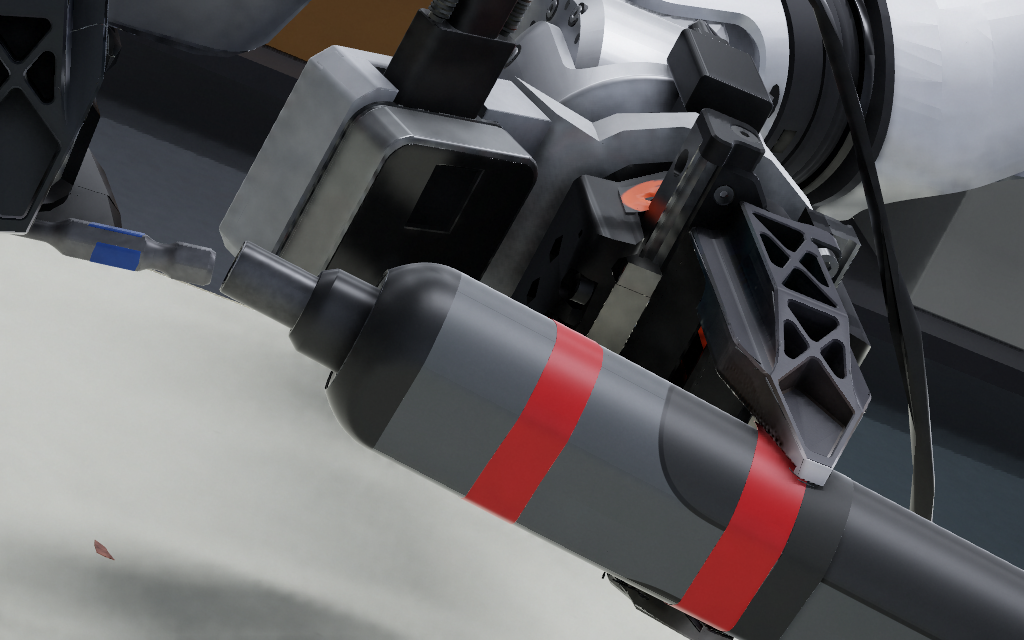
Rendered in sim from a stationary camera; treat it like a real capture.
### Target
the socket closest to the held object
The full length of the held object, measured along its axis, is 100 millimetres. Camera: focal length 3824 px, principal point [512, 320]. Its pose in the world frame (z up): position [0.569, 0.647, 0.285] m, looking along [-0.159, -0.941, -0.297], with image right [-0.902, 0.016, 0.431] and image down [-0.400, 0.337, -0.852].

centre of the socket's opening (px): [232, 265]
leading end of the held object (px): [213, 268]
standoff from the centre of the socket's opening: 3 mm
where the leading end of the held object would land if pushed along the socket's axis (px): [228, 276]
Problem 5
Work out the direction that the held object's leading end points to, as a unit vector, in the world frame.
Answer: [-0.98, -0.01, 0.21]
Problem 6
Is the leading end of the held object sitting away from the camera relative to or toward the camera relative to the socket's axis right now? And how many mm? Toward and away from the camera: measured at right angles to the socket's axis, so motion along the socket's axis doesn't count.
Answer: Hard to tell from this view: probably between 27 mm toward and 4 mm toward. I'd look again from closer, or from another side.
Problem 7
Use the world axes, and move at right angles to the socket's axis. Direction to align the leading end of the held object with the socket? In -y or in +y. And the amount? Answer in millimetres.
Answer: -y, 8 mm
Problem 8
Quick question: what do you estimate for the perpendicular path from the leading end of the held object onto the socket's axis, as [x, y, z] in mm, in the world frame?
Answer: [-0.5, -7.7, -0.5]
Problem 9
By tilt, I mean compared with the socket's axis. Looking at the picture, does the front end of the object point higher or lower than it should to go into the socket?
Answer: higher
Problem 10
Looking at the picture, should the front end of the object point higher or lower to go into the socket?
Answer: lower
